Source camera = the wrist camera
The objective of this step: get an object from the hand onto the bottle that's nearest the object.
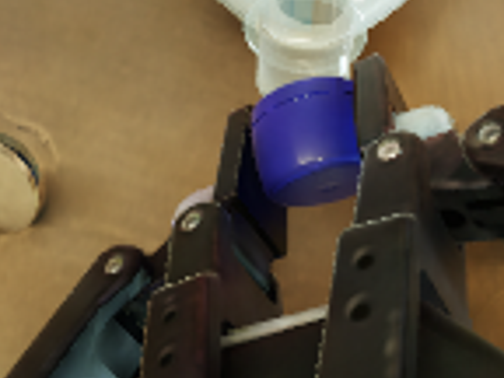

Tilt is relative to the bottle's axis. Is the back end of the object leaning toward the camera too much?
No
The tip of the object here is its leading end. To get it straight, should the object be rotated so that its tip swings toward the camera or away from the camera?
Away from the camera
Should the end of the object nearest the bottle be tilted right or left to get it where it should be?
right
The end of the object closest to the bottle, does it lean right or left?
It leans left.
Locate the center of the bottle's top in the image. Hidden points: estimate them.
(302, 84)
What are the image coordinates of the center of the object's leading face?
(308, 104)
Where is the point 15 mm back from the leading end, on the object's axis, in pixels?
(322, 160)
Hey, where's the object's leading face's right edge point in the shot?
(364, 94)
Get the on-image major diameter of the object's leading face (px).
118
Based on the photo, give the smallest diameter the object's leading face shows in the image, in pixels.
51
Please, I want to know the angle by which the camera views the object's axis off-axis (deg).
64
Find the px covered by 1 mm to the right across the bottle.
4.0
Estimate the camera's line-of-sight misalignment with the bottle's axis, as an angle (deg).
50
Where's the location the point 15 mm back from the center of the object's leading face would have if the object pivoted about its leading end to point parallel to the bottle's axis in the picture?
(305, 156)
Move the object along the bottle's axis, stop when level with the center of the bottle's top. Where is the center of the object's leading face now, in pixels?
(309, 85)
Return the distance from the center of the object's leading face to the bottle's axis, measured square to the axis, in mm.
1.7
